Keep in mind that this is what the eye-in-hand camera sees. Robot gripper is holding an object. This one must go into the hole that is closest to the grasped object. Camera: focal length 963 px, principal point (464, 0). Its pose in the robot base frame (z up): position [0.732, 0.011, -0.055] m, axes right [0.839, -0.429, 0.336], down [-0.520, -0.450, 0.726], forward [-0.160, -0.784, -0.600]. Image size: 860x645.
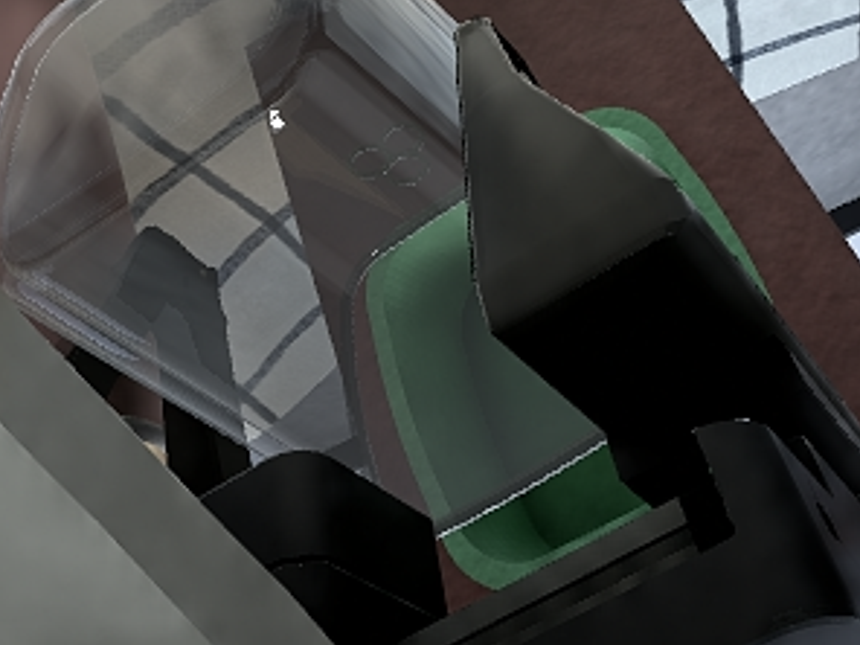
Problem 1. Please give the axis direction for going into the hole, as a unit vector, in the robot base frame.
[0.00, -1.00, 0.00]

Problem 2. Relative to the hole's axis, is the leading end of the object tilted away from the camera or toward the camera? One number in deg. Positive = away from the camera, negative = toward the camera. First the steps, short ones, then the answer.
If it were straight, the object would be seen about 26° from end-on
It's seen about 40° from end-on
Its back end leans 40 - 26 = 14° away from the camera, so its leading end points toward the camera
Final answer: -14

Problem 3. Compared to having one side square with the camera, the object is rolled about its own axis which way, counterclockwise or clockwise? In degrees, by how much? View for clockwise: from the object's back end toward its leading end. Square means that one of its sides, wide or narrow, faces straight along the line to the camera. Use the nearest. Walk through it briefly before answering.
Across its leading end, its midline runs from (351, 408) to (637, 230)
Square to the camera, that would run from (381, 475) to (590, 180)
So it's rolled about 29° clockwise
Final answer: Clockwise, 29°

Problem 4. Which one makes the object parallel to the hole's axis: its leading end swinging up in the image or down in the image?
Up

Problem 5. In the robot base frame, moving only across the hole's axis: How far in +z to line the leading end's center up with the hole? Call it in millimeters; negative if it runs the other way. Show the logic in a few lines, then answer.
Move down in the image ≈ -4.6 mm, along [-0.76, 0.00, 0.65]
Move away from the camera ≈ -8.9 mm, along [-0.65, 0.00, -0.76]
z: -4.6 × 0.65 + -8.9 × -0.76 = 3.8 mm
Final answer: 3.8

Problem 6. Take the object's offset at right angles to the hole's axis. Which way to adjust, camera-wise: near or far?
Near.

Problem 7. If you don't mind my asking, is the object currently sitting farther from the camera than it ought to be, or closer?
farther

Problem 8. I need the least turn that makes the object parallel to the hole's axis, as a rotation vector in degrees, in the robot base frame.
[15, 0, -2]

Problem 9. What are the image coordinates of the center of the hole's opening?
(558, 327)

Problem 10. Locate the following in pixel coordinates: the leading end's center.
(490, 321)

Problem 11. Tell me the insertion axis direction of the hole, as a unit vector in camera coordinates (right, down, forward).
[0.43, 0.45, 0.78]

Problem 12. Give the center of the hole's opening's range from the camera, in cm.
19.7 cm

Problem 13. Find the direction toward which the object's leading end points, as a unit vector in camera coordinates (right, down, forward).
[0.54, 0.61, 0.59]

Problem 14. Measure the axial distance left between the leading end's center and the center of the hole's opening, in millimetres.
9.6 mm

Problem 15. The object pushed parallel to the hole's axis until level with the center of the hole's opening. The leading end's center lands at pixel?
(510, 331)

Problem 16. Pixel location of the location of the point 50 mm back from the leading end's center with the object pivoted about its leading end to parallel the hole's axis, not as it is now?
(352, 258)

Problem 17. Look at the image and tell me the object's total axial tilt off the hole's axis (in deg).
16°
